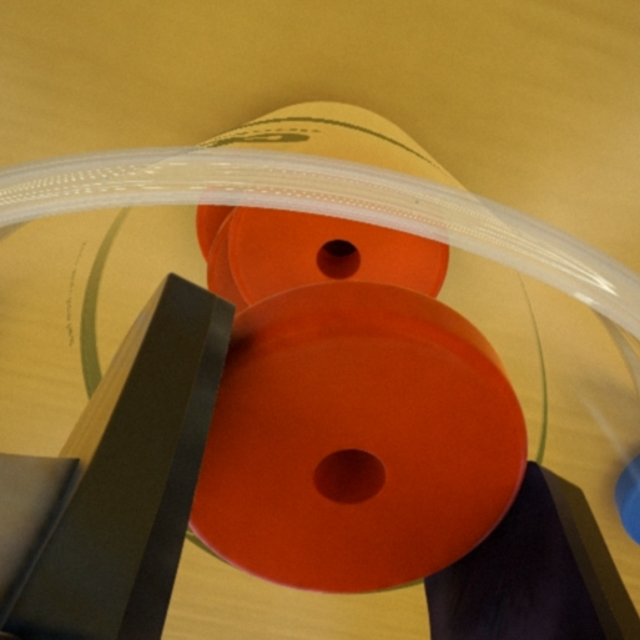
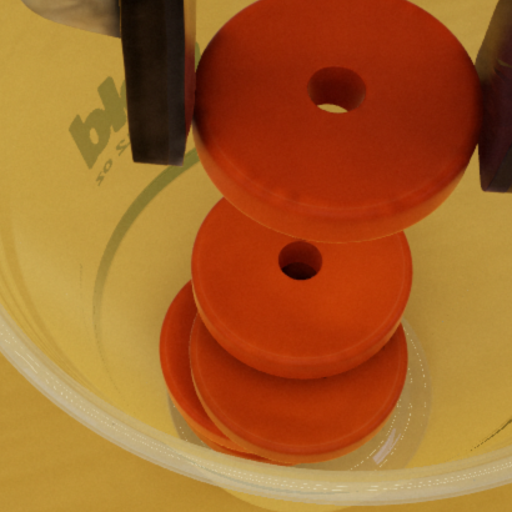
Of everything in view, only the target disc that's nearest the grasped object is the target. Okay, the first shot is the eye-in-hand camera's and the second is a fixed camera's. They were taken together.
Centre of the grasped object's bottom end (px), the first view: x=346, y=420
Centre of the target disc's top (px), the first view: x=338, y=260
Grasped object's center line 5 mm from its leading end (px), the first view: x=348, y=450
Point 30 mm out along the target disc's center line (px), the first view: x=329, y=361
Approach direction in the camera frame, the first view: [0.01, -0.47, 0.89]
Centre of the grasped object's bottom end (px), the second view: x=328, y=127
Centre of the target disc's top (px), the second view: x=300, y=260
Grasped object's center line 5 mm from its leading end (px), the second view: x=332, y=106
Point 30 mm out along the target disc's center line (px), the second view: x=308, y=176
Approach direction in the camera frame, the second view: [0.16, 0.45, 0.88]
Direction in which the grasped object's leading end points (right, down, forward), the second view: [0.10, 0.47, 0.87]
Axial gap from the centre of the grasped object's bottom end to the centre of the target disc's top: 42 mm
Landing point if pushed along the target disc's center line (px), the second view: x=312, y=253
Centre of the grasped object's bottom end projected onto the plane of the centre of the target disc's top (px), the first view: x=353, y=260
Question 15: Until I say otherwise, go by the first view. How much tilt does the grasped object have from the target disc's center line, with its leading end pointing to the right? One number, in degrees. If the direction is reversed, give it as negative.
-4
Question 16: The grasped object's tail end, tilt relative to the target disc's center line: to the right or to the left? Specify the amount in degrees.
Right, 4 degrees
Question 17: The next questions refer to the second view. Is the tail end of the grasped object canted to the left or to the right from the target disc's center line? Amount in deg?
Right, 3 degrees
